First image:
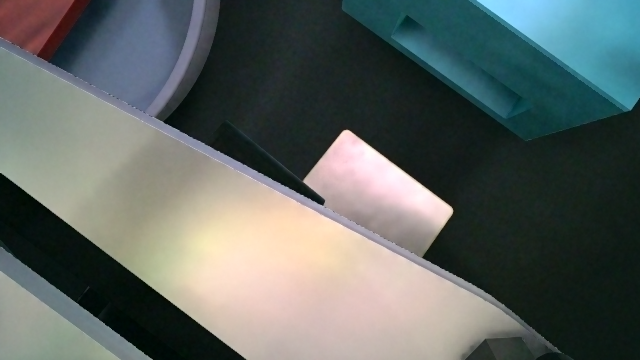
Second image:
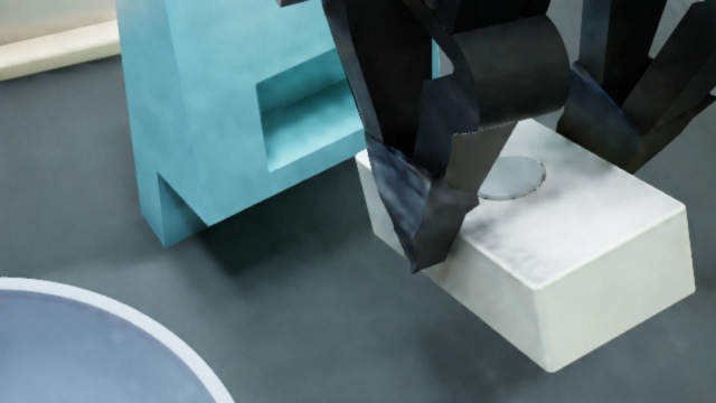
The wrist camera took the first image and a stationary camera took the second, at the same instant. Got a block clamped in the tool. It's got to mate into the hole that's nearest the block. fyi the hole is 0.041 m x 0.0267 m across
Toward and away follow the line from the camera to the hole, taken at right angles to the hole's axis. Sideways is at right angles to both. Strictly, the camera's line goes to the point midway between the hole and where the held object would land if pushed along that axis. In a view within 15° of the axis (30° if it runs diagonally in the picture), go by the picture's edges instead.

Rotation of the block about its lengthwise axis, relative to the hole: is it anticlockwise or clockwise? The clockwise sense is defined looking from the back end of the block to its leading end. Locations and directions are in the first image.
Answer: anticlockwise

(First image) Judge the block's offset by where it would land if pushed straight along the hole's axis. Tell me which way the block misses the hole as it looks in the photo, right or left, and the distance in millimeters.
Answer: Right, 2.8 millimeters

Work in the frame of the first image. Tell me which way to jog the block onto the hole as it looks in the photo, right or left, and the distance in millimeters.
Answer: Left, 2.8 millimeters

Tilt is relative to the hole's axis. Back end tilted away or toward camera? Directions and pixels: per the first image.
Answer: toward

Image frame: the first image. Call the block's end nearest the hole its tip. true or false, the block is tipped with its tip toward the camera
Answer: false

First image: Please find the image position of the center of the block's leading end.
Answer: (393, 176)

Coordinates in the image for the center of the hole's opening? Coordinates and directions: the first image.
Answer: (457, 69)

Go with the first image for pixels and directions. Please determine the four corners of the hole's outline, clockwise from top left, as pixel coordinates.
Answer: (401, 11), (535, 106), (505, 119), (390, 36)

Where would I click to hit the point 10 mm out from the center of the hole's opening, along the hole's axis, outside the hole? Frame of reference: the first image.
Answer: (435, 98)

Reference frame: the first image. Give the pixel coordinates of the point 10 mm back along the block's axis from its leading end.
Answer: (371, 204)

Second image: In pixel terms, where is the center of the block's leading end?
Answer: (427, 161)

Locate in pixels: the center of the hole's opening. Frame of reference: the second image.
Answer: (335, 95)

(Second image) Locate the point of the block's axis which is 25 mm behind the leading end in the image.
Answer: (489, 203)

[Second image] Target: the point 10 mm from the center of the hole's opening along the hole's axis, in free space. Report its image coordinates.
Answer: (358, 115)

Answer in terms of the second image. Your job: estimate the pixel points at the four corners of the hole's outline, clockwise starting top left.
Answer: (255, 83), (402, 17), (409, 105), (268, 173)

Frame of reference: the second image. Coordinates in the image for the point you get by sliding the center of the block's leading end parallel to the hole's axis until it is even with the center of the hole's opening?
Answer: (345, 90)

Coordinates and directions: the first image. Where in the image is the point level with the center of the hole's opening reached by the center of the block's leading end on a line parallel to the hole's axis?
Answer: (465, 75)

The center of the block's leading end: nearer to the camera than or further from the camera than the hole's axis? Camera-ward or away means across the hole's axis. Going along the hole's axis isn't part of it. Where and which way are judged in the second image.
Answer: further

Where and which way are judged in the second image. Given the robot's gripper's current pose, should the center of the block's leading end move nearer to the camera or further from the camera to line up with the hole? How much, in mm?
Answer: 1.6 mm nearer

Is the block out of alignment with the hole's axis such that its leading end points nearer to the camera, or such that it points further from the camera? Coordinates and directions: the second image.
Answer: further
